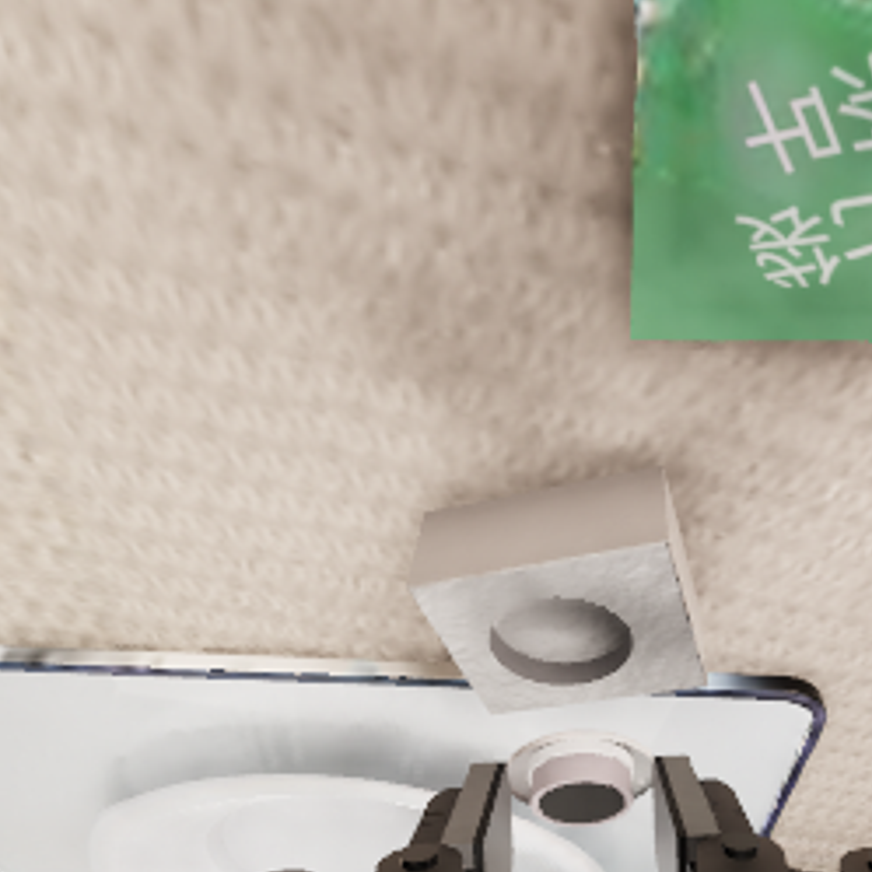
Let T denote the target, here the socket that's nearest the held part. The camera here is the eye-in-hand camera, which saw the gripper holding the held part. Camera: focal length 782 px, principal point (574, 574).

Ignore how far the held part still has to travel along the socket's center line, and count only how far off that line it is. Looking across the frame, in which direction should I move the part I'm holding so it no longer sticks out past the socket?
To the left.

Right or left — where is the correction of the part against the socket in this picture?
Left

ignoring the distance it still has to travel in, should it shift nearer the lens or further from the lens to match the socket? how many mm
nearer the lens, 5 mm

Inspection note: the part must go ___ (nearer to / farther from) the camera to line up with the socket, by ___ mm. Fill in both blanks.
Nearer to, 5 mm

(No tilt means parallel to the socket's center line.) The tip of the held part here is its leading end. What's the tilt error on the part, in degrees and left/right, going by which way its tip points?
4° left

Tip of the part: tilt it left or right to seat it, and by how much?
Right by 4°
